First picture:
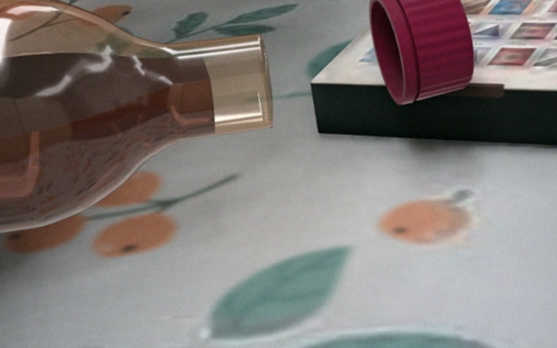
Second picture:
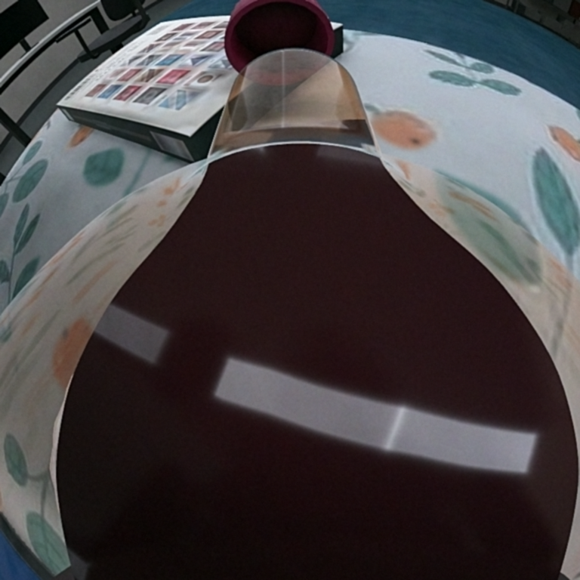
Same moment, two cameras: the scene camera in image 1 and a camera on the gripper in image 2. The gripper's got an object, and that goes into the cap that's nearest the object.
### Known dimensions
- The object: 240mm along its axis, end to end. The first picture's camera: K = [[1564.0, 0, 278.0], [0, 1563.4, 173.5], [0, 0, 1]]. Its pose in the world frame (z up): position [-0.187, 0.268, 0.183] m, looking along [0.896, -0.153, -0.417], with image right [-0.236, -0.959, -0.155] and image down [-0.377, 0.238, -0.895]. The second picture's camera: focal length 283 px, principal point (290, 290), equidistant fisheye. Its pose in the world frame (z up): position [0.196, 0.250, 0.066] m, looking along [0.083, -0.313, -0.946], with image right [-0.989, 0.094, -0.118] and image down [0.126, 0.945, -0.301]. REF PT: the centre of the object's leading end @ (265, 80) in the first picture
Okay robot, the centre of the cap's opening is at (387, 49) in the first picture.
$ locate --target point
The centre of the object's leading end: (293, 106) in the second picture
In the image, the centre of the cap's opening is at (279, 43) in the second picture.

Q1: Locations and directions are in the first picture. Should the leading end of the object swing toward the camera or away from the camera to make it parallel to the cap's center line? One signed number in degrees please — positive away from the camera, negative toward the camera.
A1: +2
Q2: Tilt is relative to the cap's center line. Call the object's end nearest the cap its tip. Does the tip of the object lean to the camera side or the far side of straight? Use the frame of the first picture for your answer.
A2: It leans to the camera side, by 2°.
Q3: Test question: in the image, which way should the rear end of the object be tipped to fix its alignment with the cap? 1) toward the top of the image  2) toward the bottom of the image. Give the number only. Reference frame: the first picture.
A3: 2
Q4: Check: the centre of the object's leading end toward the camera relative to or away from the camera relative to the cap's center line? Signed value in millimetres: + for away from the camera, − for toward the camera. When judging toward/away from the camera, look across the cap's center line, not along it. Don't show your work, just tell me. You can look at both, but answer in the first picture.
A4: -0.3
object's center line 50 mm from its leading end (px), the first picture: (77, 104)
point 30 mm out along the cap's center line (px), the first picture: (280, 76)
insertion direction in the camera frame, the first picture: [0.96, -0.25, 0.15]
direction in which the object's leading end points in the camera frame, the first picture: [0.98, -0.13, 0.12]
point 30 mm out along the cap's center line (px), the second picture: (290, 95)
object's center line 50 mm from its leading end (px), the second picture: (304, 393)
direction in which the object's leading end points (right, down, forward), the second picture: [-0.01, -0.92, 0.39]
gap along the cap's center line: 34.2 mm
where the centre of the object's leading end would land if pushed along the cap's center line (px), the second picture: (280, 42)
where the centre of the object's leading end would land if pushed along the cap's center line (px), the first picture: (387, 49)
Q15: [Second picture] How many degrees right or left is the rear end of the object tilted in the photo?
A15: 4° left.
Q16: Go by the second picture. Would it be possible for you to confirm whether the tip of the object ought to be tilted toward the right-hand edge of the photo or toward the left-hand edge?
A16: It ought to be tilted toward the left-hand edge.
